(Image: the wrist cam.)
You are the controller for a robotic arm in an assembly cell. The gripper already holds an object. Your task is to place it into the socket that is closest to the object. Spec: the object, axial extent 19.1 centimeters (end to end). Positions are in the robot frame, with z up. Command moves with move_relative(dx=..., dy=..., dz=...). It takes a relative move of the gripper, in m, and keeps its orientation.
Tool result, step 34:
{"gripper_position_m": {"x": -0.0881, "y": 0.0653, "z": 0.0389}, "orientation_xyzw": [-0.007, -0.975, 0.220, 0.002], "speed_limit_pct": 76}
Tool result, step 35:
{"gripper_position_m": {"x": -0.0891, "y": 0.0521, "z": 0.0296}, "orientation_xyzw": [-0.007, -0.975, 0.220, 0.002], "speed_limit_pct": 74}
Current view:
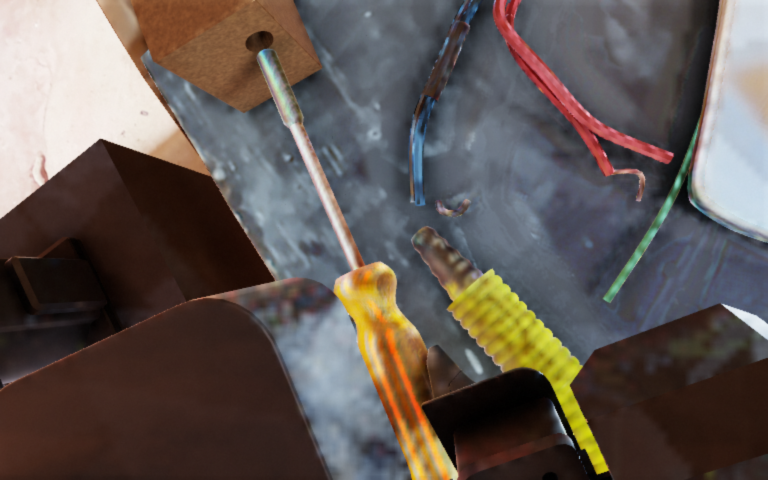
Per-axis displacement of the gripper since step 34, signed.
{"x": -0.0010, "y": -0.0132, "z": -0.0093}

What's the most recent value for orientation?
[-0.007, -0.975, 0.220, 0.002]

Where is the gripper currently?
{"x": -0.0891, "y": 0.0521, "z": 0.0296}
